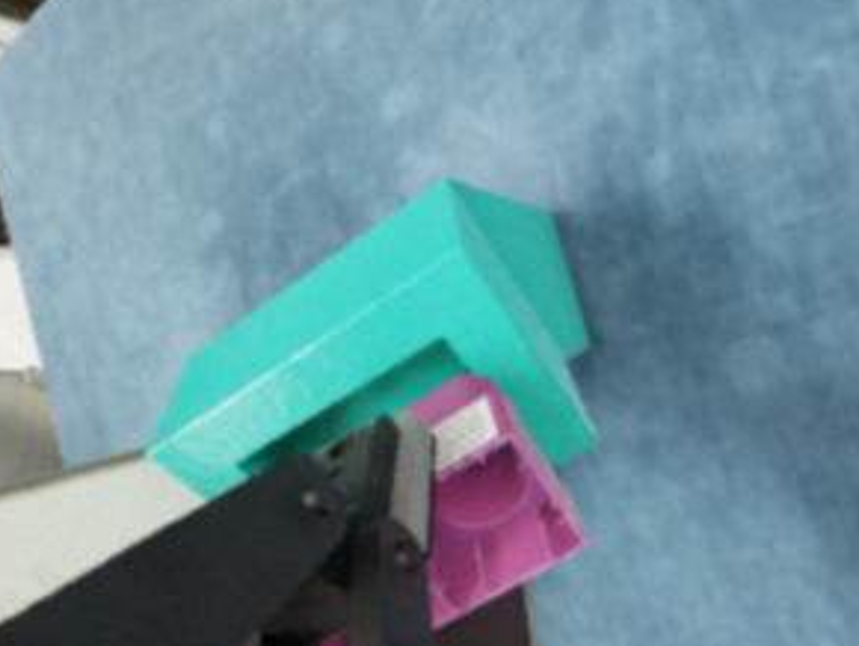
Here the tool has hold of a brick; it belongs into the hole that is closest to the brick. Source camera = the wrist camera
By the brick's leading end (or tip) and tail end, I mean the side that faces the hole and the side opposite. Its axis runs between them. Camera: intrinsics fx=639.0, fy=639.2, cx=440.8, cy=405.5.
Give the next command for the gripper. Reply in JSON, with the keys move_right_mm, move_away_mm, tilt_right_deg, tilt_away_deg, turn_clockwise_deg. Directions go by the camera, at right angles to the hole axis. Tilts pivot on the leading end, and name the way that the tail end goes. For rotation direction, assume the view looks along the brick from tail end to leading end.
{"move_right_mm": -8.8, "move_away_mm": -1.4, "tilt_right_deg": 0, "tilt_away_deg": 10, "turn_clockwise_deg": -2}

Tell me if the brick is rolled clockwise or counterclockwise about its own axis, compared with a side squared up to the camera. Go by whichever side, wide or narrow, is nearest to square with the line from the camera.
counterclockwise
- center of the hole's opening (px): (374, 446)
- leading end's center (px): (409, 466)
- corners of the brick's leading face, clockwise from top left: (279, 486), (482, 360), (540, 445), (347, 557)
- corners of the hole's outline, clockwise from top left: (233, 464), (442, 335), (515, 427), (319, 534)
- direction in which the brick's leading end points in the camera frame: [-0.08, -0.45, 0.89]
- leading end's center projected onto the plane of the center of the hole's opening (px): (409, 449)
